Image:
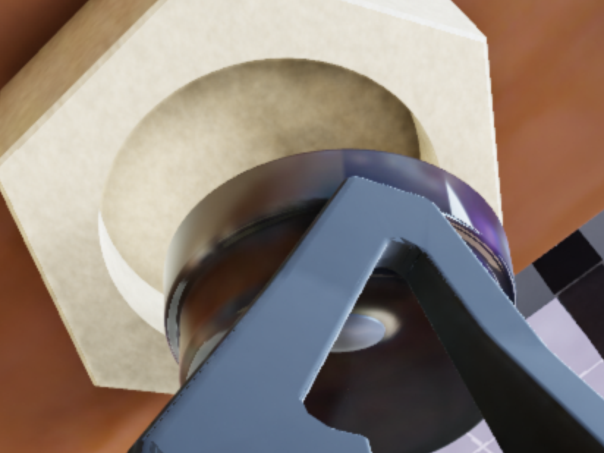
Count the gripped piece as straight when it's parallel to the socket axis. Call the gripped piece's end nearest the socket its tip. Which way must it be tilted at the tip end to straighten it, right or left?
left

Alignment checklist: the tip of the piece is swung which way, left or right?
right

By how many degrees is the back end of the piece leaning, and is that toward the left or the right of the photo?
12°, toward the left.

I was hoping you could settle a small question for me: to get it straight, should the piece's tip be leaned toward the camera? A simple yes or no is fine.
No

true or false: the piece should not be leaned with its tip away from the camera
false

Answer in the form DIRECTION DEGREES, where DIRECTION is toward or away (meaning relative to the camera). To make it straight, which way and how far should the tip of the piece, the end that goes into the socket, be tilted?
away 9

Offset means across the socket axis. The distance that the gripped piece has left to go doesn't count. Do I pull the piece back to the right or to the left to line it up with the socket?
left

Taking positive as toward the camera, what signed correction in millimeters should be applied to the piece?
+8.4 mm

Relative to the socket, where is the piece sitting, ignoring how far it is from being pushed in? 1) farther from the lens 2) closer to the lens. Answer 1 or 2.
1

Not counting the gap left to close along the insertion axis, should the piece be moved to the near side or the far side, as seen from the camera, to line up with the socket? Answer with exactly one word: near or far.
near
